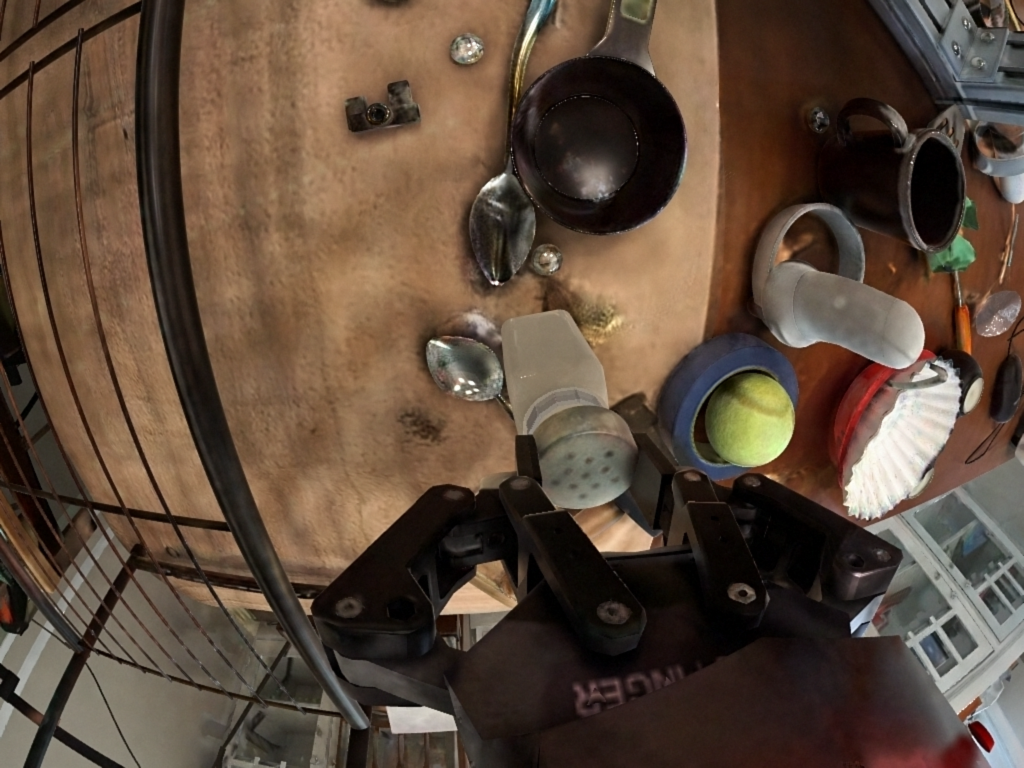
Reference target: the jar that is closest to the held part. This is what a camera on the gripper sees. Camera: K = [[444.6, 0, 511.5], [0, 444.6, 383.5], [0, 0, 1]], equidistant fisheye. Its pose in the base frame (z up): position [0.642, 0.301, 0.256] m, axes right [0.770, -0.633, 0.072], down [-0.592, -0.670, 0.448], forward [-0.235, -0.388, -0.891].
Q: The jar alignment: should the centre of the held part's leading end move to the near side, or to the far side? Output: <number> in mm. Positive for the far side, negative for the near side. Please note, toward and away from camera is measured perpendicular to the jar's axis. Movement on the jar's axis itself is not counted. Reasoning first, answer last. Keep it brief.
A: Leading end at (579, 446), jar at (570, 437)
Gap along the axis ≈ 10.3 mm
Pushed straight on, it lands at (574, 432)
Its miss has a component of 3.6 px to the near side
Scale that way ≈ 1.99 px/mm
Offset = 3.6 / 1.99 = 1.8 mm
Answer: 1.8
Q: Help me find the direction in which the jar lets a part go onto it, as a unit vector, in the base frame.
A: [0.00, 0.00, -1.00]
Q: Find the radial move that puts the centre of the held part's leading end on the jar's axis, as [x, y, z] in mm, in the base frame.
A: [-2.5, -1.0, 0.0]
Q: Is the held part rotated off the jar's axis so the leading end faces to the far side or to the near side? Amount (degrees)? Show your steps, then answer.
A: If it were straight, the held part would be seen about 37° from end-on
It's seen about 41° from end-on
Its tail end leans 41 - 37 = 4° to the far side, so its leading end points to the near side
Answer: 4° to the near side
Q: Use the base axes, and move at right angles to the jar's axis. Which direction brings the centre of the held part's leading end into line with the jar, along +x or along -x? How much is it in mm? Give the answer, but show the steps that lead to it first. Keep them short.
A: Move right ≈ -2.0 mm, along [0.94, -0.34, 0.00]
Move to the far side ≈ 1.8 mm, along [-0.34, -0.94, 0.00]
x: -2.0 × 0.94 + 1.8 × -0.34 = -2.5 mm
Answer: 2.5 mm -x
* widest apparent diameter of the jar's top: 85 px
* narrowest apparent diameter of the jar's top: 69 px
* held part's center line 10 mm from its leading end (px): (583, 463)
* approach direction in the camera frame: [-0.07, -0.45, 0.89]
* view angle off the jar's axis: 35°
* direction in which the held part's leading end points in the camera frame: [-0.05, -0.53, 0.85]
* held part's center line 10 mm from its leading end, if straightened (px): (584, 461)
